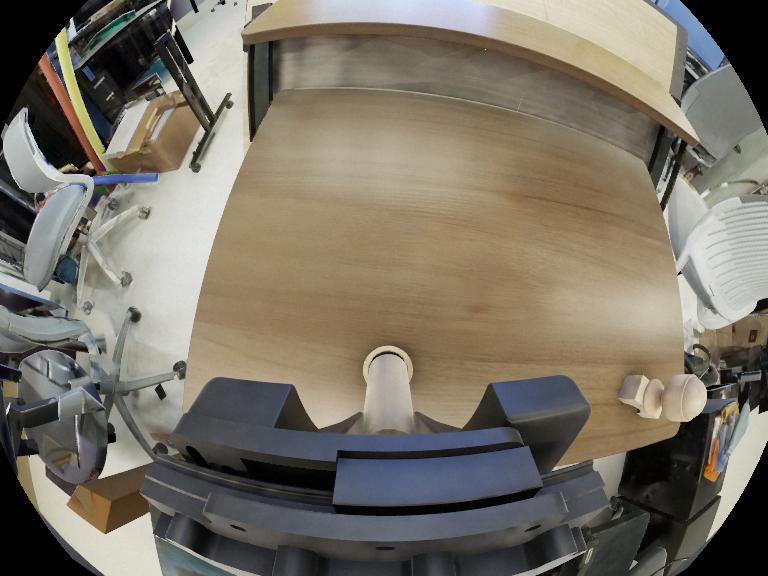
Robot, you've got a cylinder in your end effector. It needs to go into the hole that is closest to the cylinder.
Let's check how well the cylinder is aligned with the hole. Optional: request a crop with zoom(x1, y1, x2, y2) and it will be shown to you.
zoom(300, 260, 510, 470)
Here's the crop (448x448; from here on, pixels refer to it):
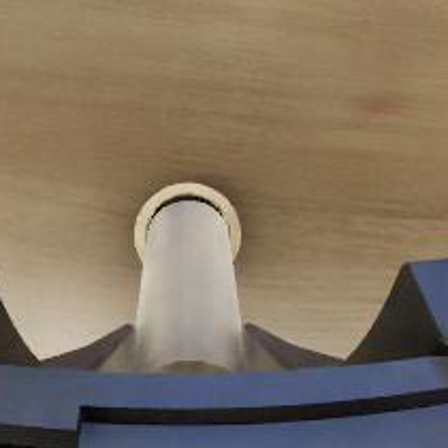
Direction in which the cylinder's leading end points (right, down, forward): [0.01, -0.19, 0.98]
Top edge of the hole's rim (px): [187, 192]
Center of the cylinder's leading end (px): [188, 236]
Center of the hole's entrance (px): [187, 235]

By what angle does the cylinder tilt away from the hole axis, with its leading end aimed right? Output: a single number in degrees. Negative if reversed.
1

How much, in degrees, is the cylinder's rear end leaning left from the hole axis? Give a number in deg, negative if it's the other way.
1

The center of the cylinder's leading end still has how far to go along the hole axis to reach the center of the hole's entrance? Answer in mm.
Can't tell exactly when looking along the axis: probably 0 to 22 mm. A side view would help.
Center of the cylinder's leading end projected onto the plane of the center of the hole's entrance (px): [187, 235]

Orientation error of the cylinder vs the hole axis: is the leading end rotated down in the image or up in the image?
Up

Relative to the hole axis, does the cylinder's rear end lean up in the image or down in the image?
Down
